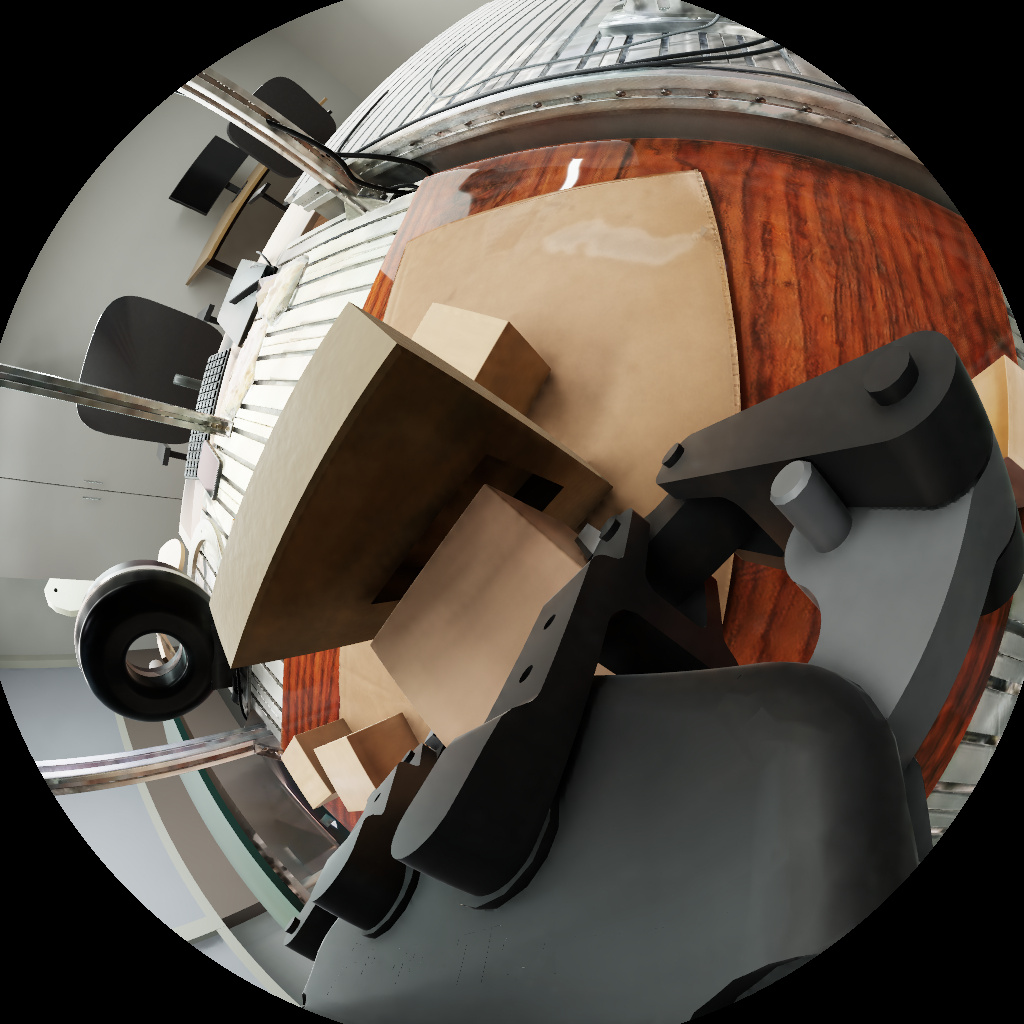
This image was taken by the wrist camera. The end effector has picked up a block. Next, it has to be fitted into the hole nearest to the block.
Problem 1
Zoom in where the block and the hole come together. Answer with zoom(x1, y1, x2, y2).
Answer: zoom(250, 320, 610, 680)
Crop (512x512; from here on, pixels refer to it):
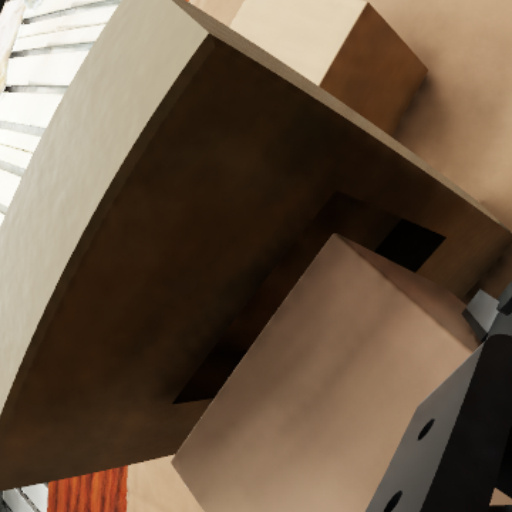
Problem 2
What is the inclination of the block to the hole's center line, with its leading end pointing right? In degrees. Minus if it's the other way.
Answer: -4
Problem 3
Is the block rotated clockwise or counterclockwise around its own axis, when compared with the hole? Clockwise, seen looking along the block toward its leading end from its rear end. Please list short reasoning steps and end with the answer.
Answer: Across its leading end, its midline runs from (258, 451) to (402, 265)
Matched to the hole, that would run from (264, 450) to (397, 263)
So it's rolled about 5° clockwise
So: clockwise
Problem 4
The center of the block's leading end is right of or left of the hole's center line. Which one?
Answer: left
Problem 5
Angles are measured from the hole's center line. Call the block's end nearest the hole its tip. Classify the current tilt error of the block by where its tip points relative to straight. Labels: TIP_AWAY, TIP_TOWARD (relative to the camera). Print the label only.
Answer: TIP_AWAY
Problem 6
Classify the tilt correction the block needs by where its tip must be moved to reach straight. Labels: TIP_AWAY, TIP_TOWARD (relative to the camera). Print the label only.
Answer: TIP_TOWARD
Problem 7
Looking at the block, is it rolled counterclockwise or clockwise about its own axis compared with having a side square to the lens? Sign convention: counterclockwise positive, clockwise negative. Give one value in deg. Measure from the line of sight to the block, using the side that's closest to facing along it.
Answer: 21
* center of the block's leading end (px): (325, 365)
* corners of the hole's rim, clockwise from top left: (335, 190), (446, 237), (318, 380), (171, 404)
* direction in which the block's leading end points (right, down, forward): [-0.67, -0.58, 0.46]
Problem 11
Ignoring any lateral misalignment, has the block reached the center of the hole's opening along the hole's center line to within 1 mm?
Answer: no
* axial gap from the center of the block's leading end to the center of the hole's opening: 10.8 mm
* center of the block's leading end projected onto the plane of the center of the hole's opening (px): (298, 332)
